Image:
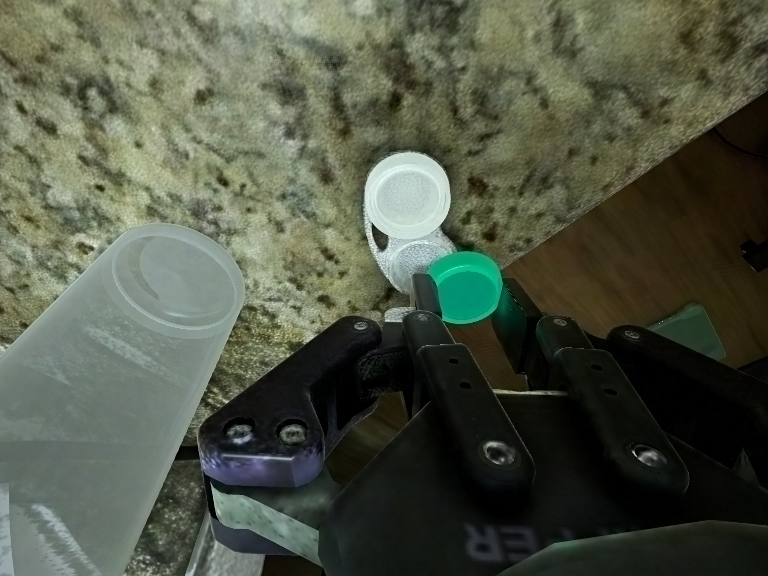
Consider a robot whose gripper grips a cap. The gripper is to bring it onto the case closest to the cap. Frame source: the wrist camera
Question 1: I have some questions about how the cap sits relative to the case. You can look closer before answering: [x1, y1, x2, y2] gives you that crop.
[370, 170, 600, 400]
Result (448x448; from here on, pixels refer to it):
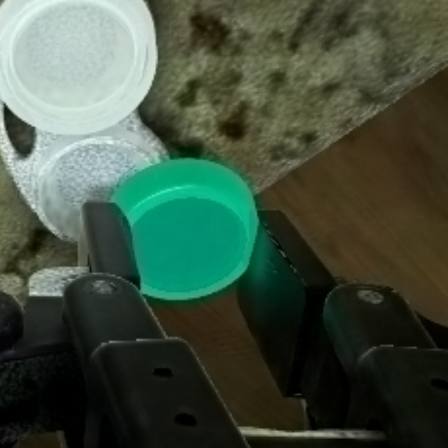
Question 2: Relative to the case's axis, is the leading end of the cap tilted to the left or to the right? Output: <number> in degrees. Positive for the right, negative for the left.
0
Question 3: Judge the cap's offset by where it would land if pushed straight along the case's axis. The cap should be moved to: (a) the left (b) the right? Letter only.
a
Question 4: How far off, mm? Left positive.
-15.4 mm
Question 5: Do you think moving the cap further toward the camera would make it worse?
No
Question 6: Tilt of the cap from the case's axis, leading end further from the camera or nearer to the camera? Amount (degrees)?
0°
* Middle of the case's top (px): (98,195)
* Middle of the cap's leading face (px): (178,220)
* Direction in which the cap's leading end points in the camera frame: [0.00, -0.62, 0.79]
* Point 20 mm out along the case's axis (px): (105,257)
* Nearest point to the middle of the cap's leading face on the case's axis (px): (100,208)
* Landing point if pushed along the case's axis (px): (175,207)
